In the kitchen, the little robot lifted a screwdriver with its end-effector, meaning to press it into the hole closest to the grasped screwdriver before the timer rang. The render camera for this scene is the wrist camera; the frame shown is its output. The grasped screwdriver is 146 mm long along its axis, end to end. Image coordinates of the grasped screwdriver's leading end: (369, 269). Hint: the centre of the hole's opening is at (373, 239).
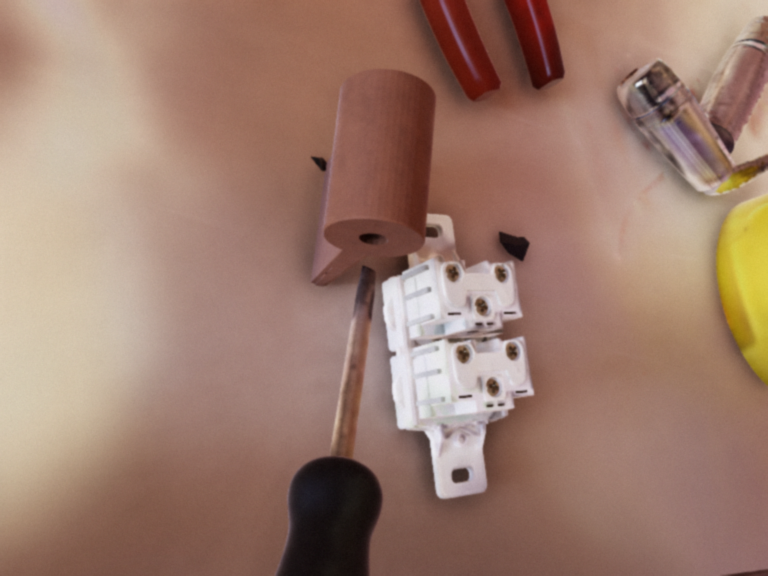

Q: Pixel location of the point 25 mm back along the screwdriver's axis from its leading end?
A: (359, 337)
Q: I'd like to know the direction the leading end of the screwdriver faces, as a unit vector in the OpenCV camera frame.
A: [0.08, -0.66, 0.75]
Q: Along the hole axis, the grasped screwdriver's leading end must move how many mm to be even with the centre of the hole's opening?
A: 8.2 mm
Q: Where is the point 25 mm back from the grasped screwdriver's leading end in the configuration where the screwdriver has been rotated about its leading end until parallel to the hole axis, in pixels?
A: (359, 363)
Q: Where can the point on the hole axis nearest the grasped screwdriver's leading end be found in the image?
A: (370, 268)
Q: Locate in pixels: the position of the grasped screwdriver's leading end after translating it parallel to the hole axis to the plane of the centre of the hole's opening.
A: (372, 239)
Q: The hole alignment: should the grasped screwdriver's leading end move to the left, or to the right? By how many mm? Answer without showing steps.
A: 0.3 mm right
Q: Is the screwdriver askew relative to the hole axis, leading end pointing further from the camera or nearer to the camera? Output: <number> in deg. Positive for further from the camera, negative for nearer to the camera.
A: 31
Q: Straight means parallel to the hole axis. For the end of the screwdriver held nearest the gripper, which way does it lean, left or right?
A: left
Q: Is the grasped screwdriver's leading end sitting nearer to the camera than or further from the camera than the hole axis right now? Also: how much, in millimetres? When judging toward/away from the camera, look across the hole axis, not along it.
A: 0.5 mm further
